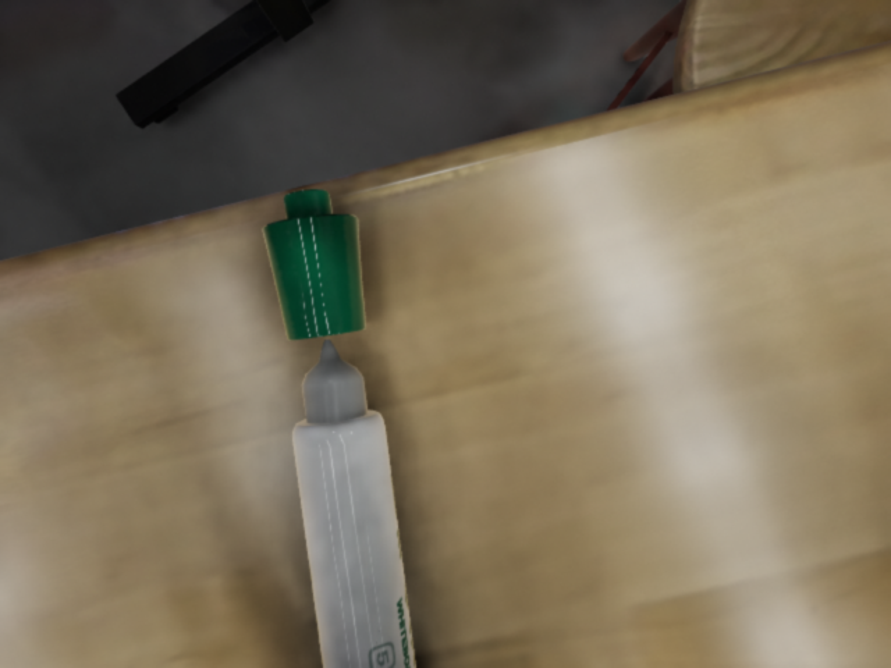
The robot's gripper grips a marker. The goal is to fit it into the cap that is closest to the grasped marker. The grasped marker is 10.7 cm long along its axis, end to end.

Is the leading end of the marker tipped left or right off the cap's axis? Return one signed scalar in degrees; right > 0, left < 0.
+1
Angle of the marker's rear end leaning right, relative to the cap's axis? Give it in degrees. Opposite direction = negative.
-1
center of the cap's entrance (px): (327, 334)
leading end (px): (327, 339)
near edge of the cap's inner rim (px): (327, 335)
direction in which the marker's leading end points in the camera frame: [-0.12, -0.99, -0.04]
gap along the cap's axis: 0.9 mm
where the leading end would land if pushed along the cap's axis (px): (326, 335)
